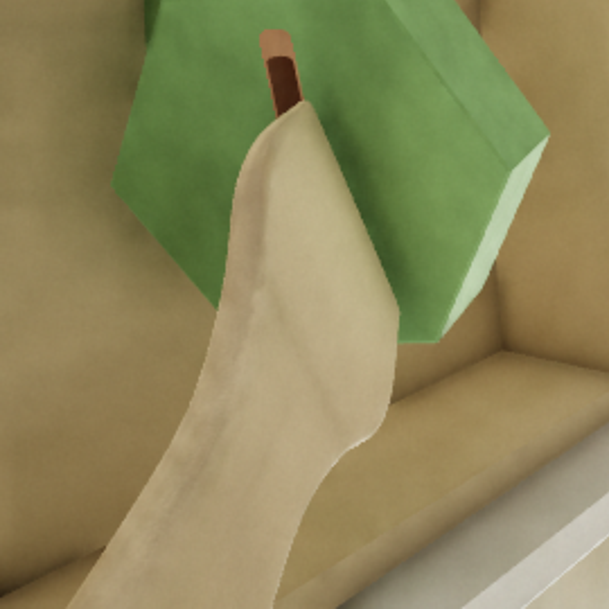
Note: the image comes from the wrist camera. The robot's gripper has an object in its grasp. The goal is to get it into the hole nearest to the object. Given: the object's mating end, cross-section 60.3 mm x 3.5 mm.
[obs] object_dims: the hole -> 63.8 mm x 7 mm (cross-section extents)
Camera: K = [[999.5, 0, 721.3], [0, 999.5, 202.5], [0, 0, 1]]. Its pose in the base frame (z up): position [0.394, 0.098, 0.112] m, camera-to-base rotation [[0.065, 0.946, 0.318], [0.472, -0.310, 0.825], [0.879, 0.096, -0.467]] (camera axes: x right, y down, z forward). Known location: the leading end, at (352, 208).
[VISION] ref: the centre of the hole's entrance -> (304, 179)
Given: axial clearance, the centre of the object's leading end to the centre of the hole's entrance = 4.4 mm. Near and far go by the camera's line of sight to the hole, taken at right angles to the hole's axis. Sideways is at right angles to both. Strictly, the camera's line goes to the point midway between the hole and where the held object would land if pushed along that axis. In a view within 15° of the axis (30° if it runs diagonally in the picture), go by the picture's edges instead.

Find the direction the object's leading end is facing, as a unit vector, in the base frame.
[0.04, 0.74, -0.67]

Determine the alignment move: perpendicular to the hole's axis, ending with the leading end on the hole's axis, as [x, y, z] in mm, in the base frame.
[-6.9, -5.2, -12.5]

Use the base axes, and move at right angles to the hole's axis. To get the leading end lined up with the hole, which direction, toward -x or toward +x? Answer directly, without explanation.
-x

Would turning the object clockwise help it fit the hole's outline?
Yes.

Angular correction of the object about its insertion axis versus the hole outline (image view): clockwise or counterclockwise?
clockwise

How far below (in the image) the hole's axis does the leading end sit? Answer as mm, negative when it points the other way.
12.7

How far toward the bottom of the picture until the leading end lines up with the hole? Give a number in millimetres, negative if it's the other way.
-12.7

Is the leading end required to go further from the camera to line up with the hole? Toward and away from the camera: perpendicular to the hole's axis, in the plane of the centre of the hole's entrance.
yes

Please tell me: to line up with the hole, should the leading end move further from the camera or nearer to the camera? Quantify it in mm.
8.5 mm further

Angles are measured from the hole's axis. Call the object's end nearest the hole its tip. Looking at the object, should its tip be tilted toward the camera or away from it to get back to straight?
toward

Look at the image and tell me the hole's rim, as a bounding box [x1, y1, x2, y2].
[265, 55, 341, 293]

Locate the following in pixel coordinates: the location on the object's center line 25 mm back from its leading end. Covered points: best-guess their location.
(339, 237)

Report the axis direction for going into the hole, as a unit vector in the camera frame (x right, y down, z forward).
[0.10, -0.32, 0.94]

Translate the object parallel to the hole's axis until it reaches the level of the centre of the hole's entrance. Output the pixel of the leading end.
(359, 203)

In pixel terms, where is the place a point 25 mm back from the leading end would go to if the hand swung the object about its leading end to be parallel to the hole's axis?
(303, 244)

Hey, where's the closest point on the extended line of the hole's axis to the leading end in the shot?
(296, 184)
